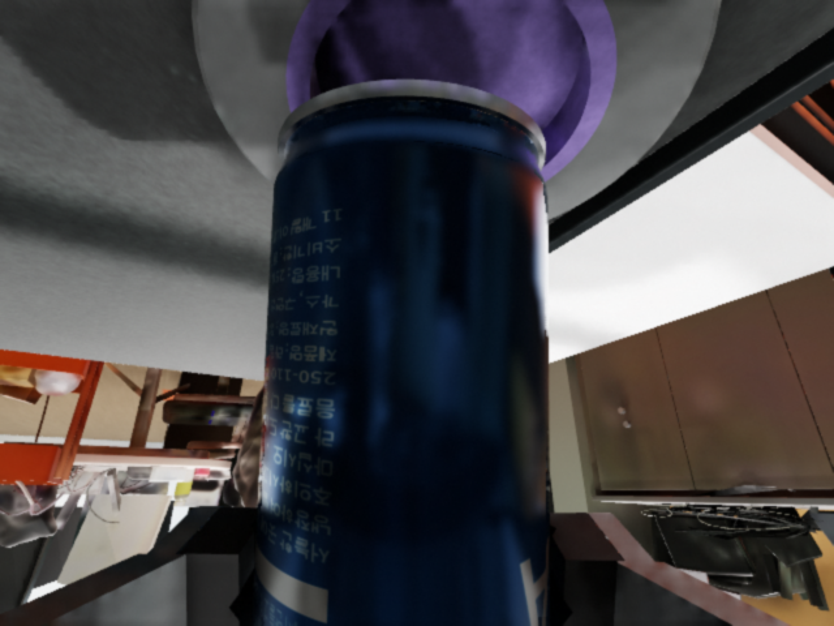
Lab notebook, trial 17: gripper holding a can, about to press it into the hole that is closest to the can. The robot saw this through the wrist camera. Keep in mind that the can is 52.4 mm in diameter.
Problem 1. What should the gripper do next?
Tilt the can's rear end 19° nearer to the camera, pivoting on its leading end. Shift the can 7.4 mm to the right. Then guide it straight in.
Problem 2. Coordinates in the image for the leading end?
(412, 159)
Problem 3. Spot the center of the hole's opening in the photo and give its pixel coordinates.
(447, 117)
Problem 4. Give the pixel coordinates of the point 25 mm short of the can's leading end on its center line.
(409, 281)
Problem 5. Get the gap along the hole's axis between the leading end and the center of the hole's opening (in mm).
11.3 mm
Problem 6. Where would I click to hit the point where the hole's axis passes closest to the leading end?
(449, 158)
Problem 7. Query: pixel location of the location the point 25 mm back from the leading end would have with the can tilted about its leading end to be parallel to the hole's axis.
(411, 266)
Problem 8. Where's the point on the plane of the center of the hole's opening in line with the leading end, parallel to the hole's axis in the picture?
(412, 118)
